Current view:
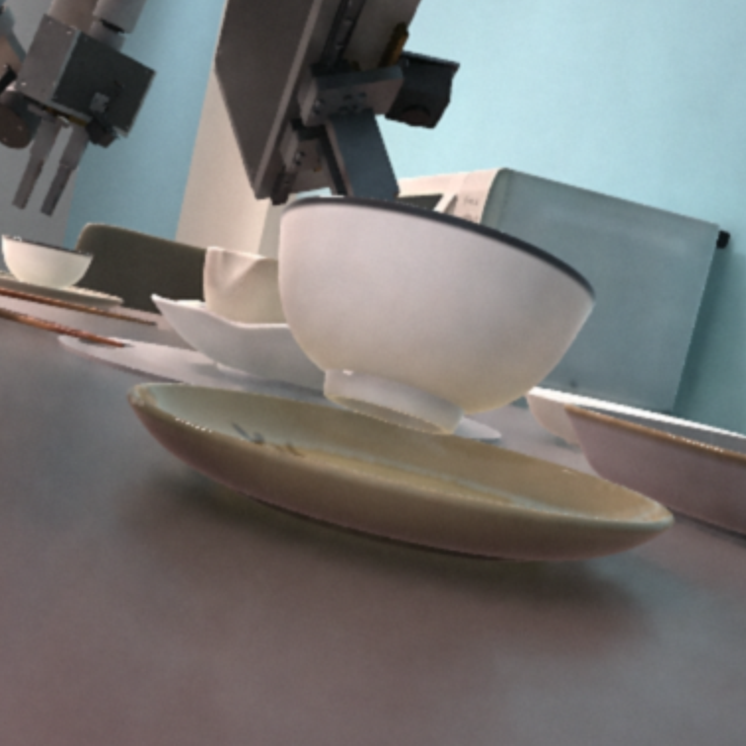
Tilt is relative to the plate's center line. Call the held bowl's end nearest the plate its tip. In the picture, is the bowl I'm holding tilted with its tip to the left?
Yes
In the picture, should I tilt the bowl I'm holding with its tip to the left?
No
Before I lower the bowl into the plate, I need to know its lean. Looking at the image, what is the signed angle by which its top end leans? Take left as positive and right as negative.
-4°
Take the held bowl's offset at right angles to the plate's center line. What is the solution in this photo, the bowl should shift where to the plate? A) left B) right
B
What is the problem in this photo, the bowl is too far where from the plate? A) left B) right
A
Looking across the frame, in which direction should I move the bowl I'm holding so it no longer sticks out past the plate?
To the right.
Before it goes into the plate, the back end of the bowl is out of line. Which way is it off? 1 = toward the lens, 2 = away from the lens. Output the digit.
2
